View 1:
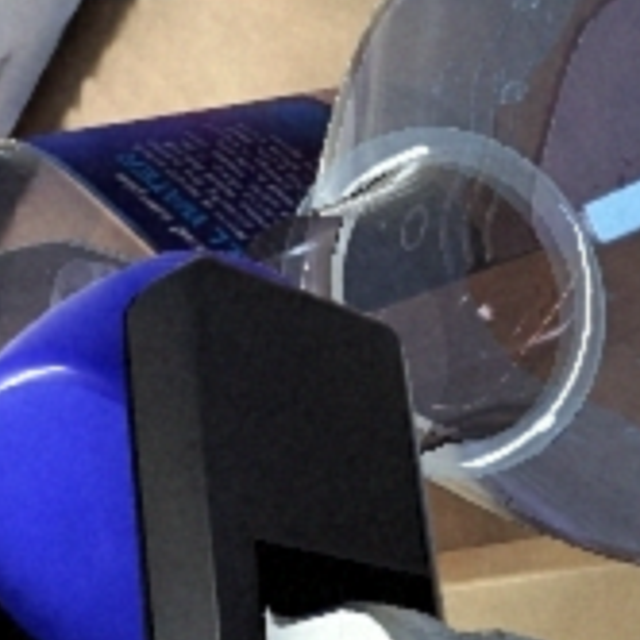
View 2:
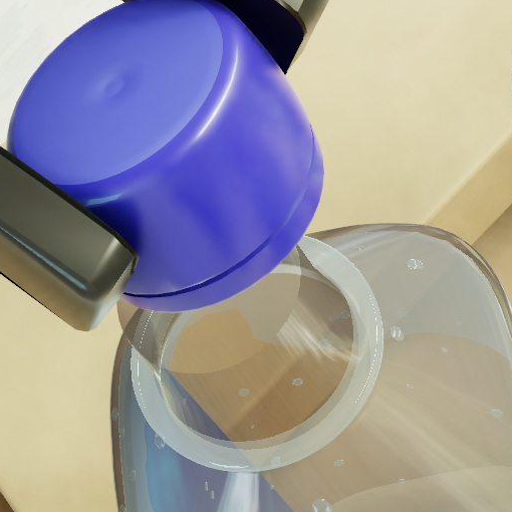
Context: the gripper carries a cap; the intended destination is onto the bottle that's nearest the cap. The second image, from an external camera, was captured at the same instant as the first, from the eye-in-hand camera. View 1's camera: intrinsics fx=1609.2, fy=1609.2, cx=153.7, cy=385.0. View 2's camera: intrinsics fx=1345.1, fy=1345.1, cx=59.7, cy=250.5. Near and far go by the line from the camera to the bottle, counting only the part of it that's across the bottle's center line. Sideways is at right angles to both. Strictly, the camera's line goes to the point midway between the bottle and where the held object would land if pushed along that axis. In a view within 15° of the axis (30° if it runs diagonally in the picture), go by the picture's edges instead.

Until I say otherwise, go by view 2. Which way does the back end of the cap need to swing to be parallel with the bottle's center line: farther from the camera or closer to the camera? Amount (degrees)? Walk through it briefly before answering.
If it were straight, the cap would be seen about 35° from end-on
It's seen about 47° from end-on
Its back end leans 47 - 35 = 12° farther from the camera, so its leading end points closer to the camera
Final answer: Closer, 12°
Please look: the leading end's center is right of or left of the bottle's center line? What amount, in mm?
Right, 5.2 mm
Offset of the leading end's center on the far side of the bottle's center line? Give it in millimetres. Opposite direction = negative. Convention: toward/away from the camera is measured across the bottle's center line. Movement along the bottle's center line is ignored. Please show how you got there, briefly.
View 2: leading end at (208, 208), bottle at (205, 283)
View 1: leading end at (233, 408), bottle at (326, 348)
Let g be the gap along the axis, d the offset away from view 2's camera, and s the offset to the right in view 2
s ≈ 5.2 mm
In view 2 it looks 6.7 mm out along the axis: 0.54 g + 0.84 d - 0.03 s = 6.7
In view 1 it looks 1.9 mm across the axis (down is positive): 0.96 d - 0.28 s = 1.9
Solving: g = 7.3 mm, d = 3.5 mm
Final answer: 3.5
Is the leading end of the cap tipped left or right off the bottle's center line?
Right
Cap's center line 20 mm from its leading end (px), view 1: (100, 524)
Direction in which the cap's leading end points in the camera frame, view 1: [0.53, -0.42, 0.74]
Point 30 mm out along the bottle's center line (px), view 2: (108, 152)
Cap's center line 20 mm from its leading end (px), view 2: (122, 98)
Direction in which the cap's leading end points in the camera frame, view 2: [0.52, 0.56, 0.65]
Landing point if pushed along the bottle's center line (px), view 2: (227, 237)
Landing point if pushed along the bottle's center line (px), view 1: (281, 389)
